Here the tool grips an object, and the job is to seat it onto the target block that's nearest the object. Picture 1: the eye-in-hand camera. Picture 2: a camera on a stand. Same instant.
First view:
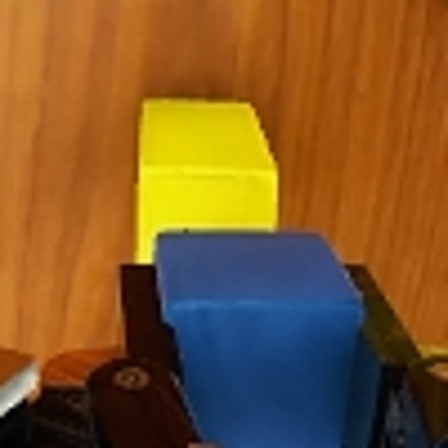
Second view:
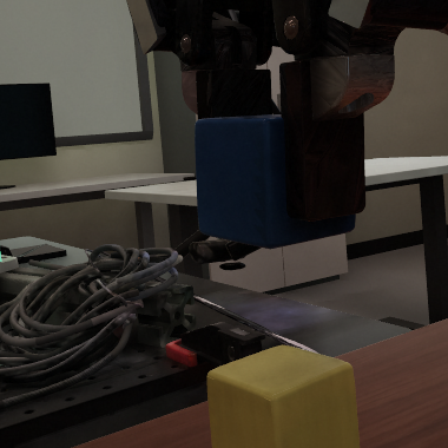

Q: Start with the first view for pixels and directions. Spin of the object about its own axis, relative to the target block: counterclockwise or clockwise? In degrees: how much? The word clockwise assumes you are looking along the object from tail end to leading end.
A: clockwise, 1.3 degrees
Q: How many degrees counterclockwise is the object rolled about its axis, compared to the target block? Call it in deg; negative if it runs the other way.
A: -1.3
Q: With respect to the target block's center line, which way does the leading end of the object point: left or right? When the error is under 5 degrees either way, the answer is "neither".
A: neither
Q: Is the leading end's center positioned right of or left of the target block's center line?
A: right
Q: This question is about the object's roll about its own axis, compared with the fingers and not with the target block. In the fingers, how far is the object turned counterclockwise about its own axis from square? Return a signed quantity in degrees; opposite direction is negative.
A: -0.6
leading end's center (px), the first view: (232, 307)
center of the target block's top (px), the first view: (206, 236)
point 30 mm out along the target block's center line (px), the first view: (213, 296)
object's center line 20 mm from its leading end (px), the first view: (248, 361)
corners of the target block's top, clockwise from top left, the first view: (138, 167), (280, 171), (270, 301), (135, 297)
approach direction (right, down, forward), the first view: [0.10, -0.35, 0.93]
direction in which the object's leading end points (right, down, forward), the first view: [0.04, -0.35, 0.94]
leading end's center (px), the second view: (276, 233)
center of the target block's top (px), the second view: (278, 365)
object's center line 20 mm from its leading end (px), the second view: (273, 157)
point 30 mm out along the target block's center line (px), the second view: (269, 254)
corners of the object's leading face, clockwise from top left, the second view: (196, 234), (282, 219), (358, 231), (269, 251)
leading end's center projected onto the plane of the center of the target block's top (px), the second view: (287, 367)
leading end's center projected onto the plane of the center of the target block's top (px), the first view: (220, 233)
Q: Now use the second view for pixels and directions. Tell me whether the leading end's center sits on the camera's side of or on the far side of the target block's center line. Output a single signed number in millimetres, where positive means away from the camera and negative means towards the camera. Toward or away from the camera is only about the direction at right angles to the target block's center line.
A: -1.8
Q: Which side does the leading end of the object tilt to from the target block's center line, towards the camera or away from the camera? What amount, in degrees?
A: away, 2.7 degrees
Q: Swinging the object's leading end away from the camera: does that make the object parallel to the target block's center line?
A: no
